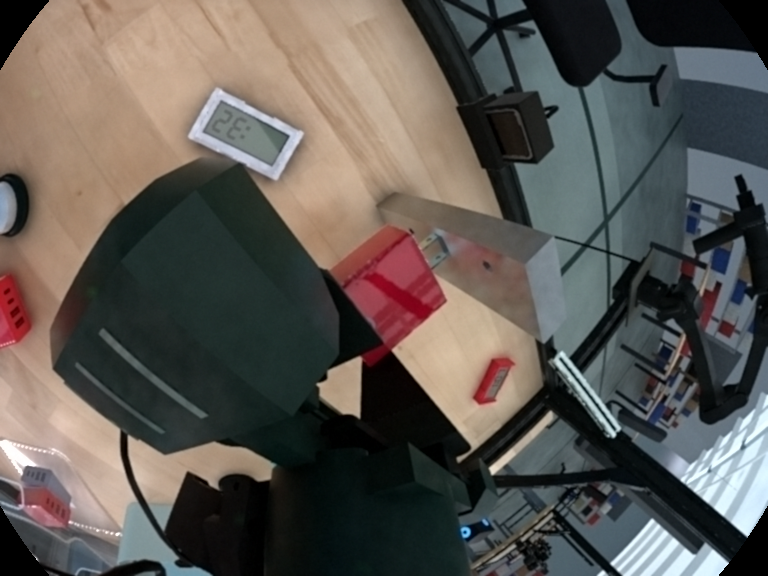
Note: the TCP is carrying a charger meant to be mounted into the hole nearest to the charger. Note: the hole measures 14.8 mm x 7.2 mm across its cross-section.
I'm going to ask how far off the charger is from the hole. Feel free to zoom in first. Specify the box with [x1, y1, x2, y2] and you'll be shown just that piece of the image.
[360, 200, 490, 330]
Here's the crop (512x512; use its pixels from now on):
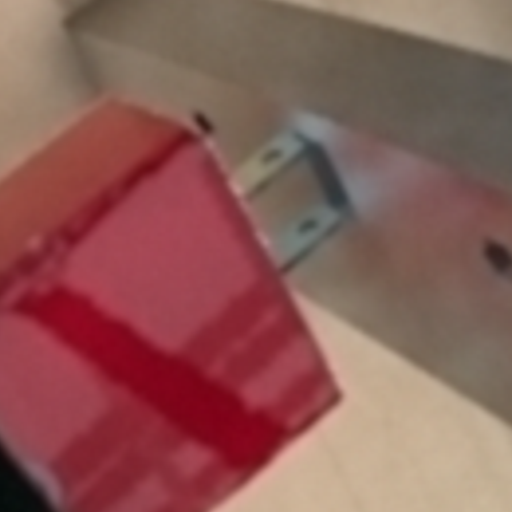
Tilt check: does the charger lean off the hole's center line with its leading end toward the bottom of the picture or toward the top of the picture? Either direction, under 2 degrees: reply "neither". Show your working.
Leading end at [314, 177]
50 mm back along its center line: [33, 410]
If it were straight, that would be at [30, 408]
The difference has a component of 4.0 px toward the bottom of the picture
At about 7.68 px/mm, that's 4.0 / 7.68 = 0.5 mm
Its rear end leans asin(0.5 / 50) = 1° that way, so its leading end points toward the top of the picture
Answer: neither
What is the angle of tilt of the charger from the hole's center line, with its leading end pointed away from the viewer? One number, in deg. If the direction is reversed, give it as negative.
2
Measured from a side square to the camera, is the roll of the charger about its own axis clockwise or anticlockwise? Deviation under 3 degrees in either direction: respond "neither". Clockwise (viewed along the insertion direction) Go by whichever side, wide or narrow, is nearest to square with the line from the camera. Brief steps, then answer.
Across its leading end, its midline runs from [295, 137] to [333, 215]
Square to the camera, that would run from [282, 138] to [347, 216]
So it's rolled about 33° clockwise
Answer: Clockwise
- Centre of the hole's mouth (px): [328, 179]
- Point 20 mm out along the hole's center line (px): [218, 270]
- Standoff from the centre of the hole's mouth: 0.4 mm
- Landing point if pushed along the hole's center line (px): [317, 175]
